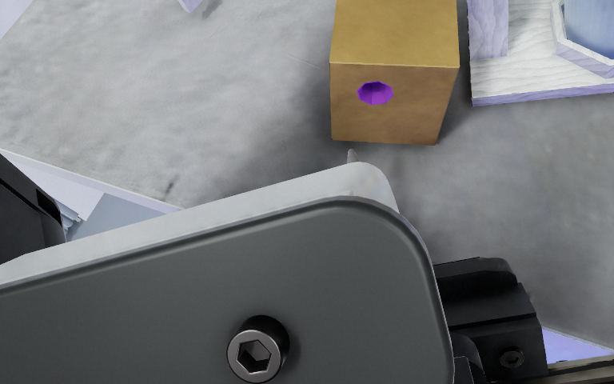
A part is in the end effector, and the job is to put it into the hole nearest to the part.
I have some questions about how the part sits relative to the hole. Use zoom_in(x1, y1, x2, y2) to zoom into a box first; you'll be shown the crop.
zoom_in(310, 50, 460, 200)
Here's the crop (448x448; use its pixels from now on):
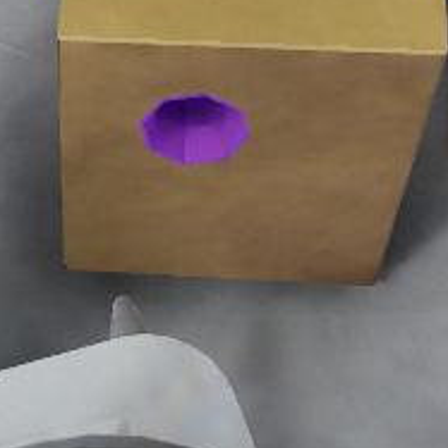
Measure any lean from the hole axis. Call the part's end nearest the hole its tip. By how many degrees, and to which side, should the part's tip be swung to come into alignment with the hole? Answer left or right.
11.8 degrees, right
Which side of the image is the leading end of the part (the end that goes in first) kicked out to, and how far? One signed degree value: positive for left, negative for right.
11.8°
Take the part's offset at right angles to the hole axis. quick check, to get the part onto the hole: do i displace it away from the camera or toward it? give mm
toward the camera, 9.5 mm
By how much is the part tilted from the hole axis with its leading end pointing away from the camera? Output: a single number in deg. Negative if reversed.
2.8
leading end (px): (122, 299)
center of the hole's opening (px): (194, 130)
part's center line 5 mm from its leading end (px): (126, 324)
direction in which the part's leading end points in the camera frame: [-0.09, -0.85, 0.52]
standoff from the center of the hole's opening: 27.4 mm
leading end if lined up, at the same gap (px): (186, 268)
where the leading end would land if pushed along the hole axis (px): (133, 164)
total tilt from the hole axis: 12.1°
